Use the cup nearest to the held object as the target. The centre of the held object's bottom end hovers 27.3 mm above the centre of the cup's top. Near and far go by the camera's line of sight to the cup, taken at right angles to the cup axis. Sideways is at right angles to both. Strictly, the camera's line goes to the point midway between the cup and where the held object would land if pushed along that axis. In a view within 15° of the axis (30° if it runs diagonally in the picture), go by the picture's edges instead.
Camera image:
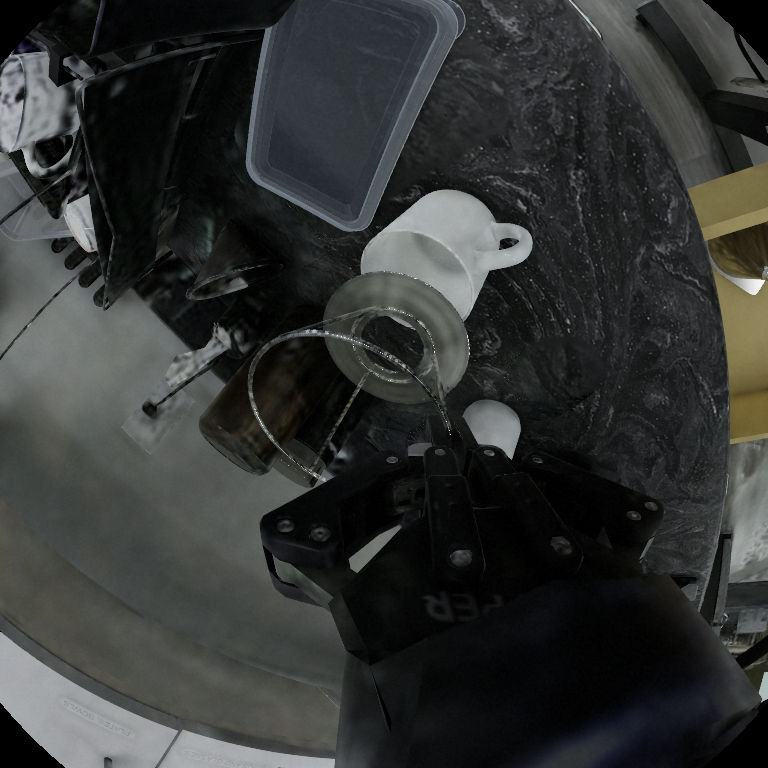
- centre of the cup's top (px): (414, 285)

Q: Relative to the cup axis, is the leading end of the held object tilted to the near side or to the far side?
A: far side
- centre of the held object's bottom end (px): (392, 344)
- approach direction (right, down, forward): [0.46, -0.73, 0.52]
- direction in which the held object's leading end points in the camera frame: [0.33, -0.61, 0.72]

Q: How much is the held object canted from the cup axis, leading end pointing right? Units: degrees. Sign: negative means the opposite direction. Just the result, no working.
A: -1
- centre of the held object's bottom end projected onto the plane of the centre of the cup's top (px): (409, 318)
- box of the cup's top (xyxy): [360, 229, 474, 332]
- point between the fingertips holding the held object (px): (443, 434)

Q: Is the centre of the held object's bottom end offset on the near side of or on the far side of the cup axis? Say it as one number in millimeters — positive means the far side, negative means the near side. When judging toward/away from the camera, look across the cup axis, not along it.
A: 28.1

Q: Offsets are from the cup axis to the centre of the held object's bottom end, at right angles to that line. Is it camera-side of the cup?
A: No.
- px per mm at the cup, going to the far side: 1.2
